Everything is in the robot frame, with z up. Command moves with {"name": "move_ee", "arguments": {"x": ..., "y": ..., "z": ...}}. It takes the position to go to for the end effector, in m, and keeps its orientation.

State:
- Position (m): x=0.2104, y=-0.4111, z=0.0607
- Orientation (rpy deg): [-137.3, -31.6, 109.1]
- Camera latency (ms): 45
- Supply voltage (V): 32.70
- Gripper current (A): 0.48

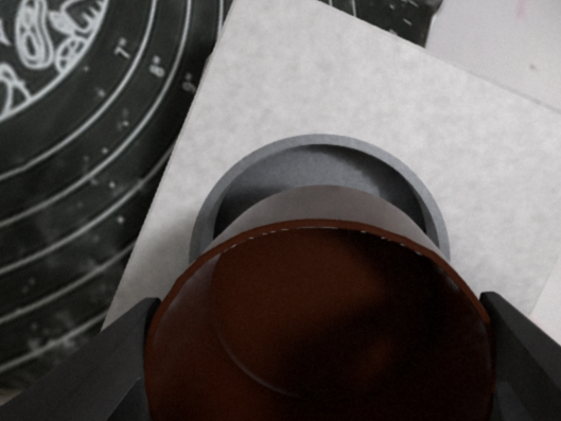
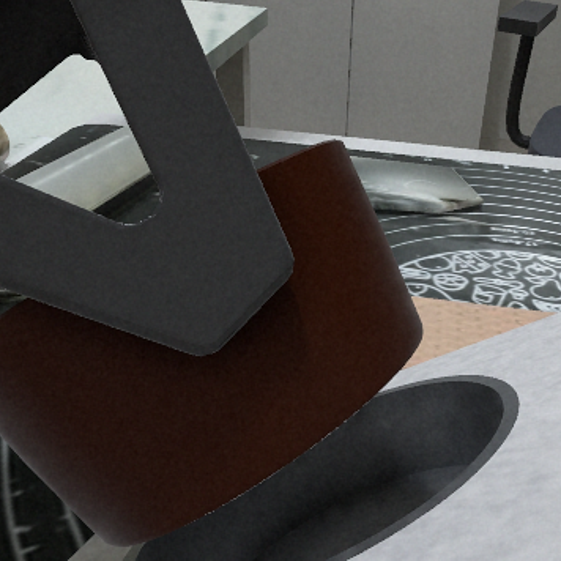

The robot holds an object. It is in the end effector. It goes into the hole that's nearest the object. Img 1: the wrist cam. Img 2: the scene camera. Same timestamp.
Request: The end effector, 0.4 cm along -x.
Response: {"name": "move_ee", "arguments": {"x": 0.2064, "y": -0.4111, "z": 0.0607}}
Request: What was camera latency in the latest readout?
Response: 45 ms
